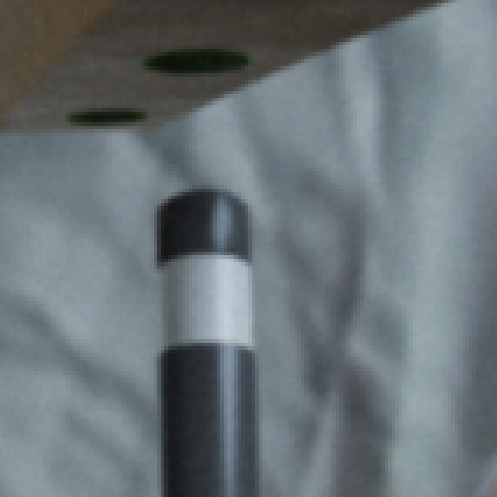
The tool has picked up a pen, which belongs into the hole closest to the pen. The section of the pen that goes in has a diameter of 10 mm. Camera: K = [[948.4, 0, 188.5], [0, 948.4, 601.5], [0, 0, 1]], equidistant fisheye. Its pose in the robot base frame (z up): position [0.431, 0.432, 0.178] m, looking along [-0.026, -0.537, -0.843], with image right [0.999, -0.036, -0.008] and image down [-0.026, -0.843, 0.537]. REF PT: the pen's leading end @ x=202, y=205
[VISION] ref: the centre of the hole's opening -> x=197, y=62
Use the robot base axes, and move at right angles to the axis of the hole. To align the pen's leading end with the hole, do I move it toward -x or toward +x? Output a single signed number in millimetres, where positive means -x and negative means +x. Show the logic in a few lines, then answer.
Move to the right ≈ -0.1 mm, along [1.00, 0.00, 0.00]
Move away from the viewer ≈ -0.6 mm, along [0.00, -0.23, -0.97]
x: -0.1 × 1.0 + -0.6 × 0.0 = -0.1 mm
=> 0.1

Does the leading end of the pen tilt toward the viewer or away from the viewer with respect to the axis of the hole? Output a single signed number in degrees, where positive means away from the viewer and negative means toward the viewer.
19

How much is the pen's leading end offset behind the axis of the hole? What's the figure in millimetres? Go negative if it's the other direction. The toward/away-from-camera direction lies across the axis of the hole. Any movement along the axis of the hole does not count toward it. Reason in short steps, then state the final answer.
Leading end at x=202, y=205, hole at x=197, y=62
Gap along the axis ≈ 15.5 mm
Pushed straight in, it lands at x=197, y=63
Its miss has a component of 1.3 px away from the viewer
Scale that way ≈ 2.11 px/mm
Offset = 1.3 / 2.11 = 0.6 mm
=> 0.6

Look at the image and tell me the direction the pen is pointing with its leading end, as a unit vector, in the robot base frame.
[0.00, 0.85, -0.53]

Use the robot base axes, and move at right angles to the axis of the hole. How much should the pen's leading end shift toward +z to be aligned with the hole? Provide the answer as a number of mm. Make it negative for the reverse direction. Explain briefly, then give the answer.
Move to the right ≈ -0.1 mm, along [1.00, 0.00, 0.00]
Move away from the viewer ≈ -0.6 mm, along [0.00, -0.23, -0.97]
z: -0.1 × 0.0 + -0.6 × -0.97 = 0.6 mm
=> 0.6

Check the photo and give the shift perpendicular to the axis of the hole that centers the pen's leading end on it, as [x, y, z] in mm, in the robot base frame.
[-0.1, 0.1, 0.6]
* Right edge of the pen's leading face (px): x=250, y=204
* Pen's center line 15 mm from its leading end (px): x=206, y=340
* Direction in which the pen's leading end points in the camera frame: [-0.02, -1.00, -0.01]
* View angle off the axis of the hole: 77°
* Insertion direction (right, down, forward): [-0.03, -0.94, -0.33]
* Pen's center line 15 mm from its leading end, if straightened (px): x=207, y=345
